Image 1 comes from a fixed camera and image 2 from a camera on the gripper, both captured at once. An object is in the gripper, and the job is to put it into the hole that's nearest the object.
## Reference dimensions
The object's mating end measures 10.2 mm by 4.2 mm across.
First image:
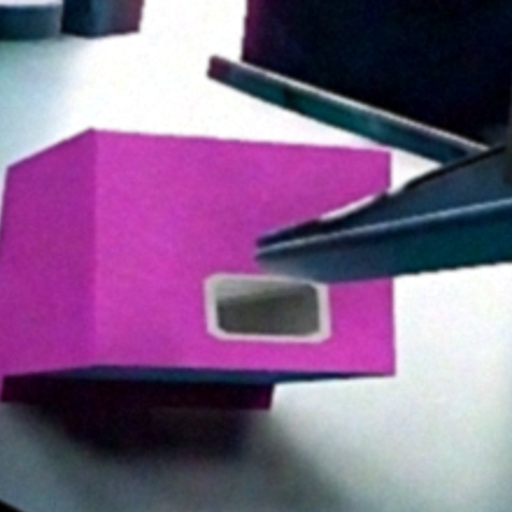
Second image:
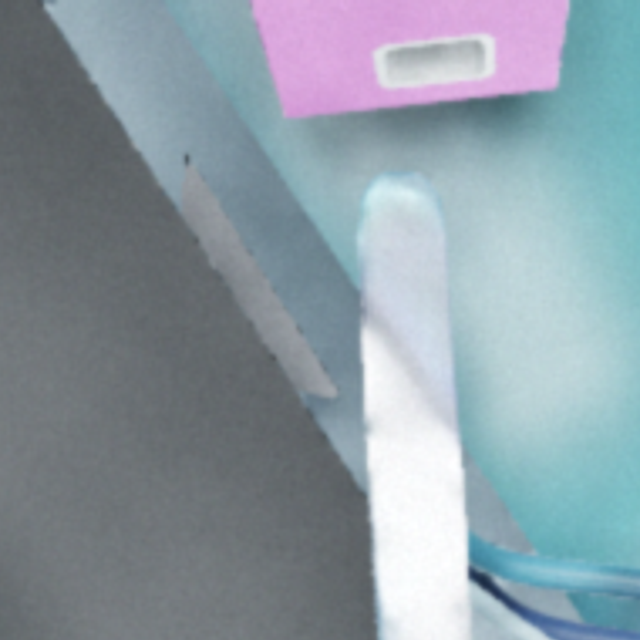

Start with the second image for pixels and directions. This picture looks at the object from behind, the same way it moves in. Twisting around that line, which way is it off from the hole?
Clockwise.

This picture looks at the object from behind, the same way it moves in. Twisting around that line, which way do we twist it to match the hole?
Counterclockwise.

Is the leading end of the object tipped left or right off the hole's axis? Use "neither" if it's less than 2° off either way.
neither

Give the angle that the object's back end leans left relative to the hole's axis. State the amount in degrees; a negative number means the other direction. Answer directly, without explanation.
1

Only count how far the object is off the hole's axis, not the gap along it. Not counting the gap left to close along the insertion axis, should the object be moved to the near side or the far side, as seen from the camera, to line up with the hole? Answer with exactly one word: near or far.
far

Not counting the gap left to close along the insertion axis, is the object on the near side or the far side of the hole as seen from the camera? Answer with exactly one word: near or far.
near

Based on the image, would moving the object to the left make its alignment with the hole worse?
Yes
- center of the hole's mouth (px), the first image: (268, 308)
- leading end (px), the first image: (286, 260)
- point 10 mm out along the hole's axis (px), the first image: (312, 300)
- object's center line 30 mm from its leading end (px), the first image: (453, 221)
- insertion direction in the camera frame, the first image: [-0.30, 0.18, 0.94]
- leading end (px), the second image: (398, 180)
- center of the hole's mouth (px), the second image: (435, 62)
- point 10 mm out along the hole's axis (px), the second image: (441, 151)
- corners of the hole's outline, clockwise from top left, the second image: (383, 49), (486, 37), (485, 74), (387, 85)
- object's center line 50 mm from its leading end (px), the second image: (425, 634)
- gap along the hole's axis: 15 mm
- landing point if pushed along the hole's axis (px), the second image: (389, 45)
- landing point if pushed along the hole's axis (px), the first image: (222, 274)

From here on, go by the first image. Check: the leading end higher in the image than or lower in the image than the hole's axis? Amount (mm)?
higher, 4 mm

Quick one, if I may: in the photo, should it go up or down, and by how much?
Down, 4 mm
